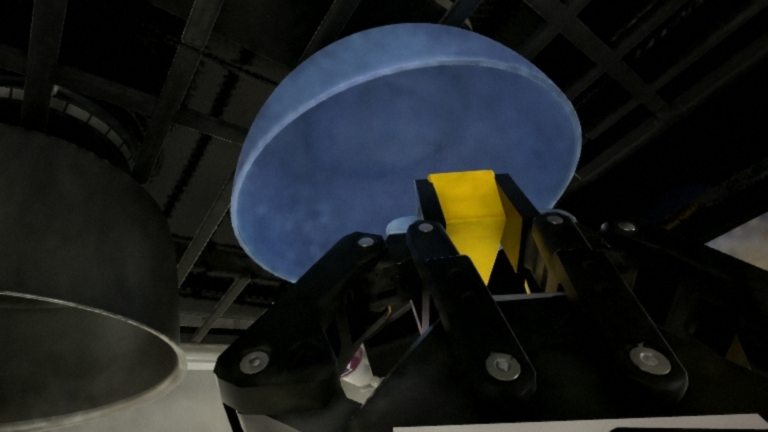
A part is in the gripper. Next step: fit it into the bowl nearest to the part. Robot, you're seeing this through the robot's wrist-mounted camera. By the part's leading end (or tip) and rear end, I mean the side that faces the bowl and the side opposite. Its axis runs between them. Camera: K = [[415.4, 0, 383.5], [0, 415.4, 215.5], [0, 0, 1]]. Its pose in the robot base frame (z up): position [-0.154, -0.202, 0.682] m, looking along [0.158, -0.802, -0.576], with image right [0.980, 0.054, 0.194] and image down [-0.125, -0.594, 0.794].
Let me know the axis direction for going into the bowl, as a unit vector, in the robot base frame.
[0.00, 0.00, -1.00]
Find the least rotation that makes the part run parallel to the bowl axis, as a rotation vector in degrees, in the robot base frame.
[3, 7, 0]
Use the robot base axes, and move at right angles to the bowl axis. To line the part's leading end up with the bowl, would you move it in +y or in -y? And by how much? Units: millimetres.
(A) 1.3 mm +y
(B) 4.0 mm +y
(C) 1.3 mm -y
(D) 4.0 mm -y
D
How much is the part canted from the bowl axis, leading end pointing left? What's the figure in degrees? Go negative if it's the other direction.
-6
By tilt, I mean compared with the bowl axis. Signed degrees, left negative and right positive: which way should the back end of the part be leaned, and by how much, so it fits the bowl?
+6°
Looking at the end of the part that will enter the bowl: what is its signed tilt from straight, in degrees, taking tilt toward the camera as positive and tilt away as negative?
-5°
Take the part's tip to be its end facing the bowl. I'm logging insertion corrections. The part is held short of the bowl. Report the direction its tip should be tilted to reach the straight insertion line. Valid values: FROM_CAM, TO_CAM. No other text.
TO_CAM
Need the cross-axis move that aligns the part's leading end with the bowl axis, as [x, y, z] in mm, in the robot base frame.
[-14.2, -4.0, 0.0]
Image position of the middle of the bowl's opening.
(411, 209)
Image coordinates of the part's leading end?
(450, 231)
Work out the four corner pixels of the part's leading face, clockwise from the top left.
(427, 172), (493, 168), (467, 274), (419, 277)
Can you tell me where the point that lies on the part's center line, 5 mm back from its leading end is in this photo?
(452, 240)
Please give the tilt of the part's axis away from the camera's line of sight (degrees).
55°
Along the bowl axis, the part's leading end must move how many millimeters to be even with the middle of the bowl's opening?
18.4 mm
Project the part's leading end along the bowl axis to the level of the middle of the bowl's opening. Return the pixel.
(440, 201)
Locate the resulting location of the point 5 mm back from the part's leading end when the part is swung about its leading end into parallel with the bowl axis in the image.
(453, 240)
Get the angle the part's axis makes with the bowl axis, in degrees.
8°
